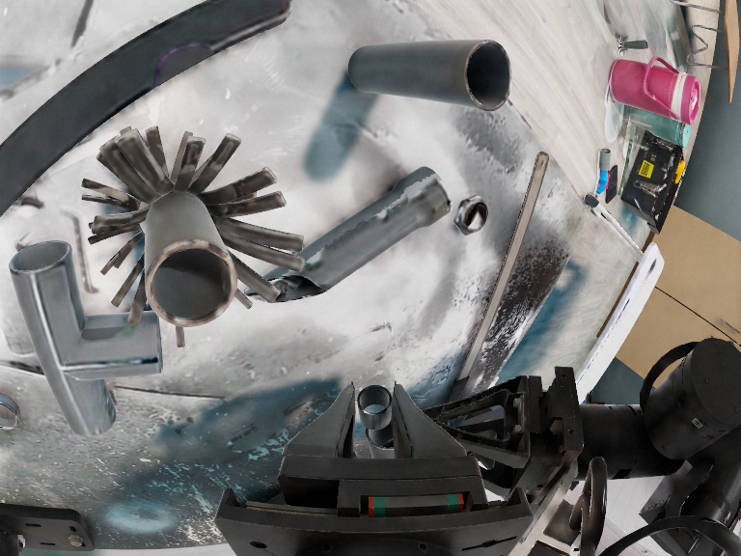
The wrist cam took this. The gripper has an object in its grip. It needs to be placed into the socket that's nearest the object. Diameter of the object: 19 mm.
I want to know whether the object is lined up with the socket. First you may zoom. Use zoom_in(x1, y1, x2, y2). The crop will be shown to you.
zoom_in(330, 370, 430, 470)
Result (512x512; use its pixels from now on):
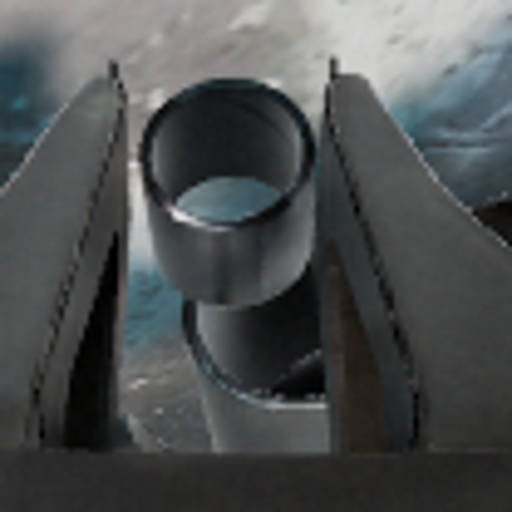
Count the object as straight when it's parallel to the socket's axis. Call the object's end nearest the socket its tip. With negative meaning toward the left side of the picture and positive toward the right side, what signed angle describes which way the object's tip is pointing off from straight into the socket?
-3°
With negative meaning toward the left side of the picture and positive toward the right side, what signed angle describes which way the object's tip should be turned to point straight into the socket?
+3°
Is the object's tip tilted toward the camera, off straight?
No.
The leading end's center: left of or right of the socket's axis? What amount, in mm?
left, 6.8 mm
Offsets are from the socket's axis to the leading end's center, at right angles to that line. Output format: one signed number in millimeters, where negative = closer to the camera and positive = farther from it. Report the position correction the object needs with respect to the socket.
-9.7
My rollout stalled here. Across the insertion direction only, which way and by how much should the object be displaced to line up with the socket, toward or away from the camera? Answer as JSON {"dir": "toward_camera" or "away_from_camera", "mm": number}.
{"dir": "toward_camera", "mm": 9.7}
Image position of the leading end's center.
x=231, y=238
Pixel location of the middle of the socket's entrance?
x=300, y=305
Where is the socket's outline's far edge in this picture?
x=286, y=220
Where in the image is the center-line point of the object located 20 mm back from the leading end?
x=227, y=167
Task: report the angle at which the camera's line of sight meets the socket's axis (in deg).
29°
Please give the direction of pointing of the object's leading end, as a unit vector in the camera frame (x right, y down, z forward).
[0.04, 0.72, 0.69]
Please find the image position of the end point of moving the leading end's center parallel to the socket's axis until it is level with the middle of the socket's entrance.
x=233, y=246
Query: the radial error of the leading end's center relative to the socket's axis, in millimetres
11.8 mm
